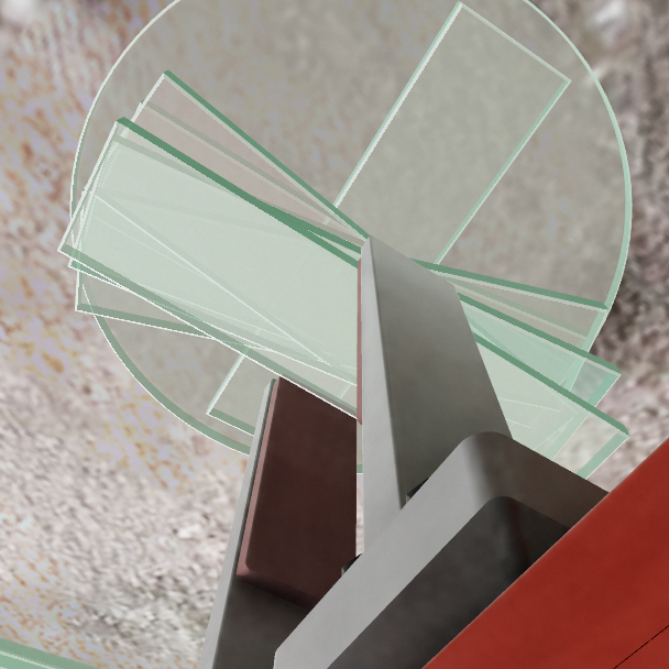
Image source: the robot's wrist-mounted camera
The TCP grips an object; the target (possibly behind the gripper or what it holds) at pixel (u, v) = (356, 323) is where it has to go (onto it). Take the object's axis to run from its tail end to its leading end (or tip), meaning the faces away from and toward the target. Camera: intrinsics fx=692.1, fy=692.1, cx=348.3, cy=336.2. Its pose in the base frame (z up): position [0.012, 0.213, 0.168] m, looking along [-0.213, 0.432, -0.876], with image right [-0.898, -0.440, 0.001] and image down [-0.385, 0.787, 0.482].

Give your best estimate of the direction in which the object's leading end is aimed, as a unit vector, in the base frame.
[-0.07, 0.00, -1.00]
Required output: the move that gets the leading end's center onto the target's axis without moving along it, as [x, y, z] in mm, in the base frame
[0.0, -0.1, 0.0]
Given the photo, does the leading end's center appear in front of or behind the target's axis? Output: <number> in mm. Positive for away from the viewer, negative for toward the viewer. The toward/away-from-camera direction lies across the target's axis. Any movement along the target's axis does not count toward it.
0.1
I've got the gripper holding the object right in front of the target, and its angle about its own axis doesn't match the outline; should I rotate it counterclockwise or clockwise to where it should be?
Rotate it 6° counterclockwise.
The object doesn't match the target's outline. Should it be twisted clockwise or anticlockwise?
anticlockwise
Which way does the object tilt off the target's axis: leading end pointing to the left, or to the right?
Right
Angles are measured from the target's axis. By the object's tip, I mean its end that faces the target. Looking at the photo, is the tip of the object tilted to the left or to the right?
To the right.
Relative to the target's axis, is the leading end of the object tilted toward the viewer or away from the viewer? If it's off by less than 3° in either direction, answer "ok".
ok
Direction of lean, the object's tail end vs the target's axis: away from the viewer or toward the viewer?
Toward
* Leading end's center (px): (356, 338)
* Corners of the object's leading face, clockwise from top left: (123, 116), (624, 425), (537, 511), (66, 243)
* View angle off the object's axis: 27°
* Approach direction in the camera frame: [0.00, -0.48, 0.88]
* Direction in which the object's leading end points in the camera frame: [0.06, -0.45, 0.89]
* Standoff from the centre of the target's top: 6.3 mm
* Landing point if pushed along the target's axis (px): (355, 324)
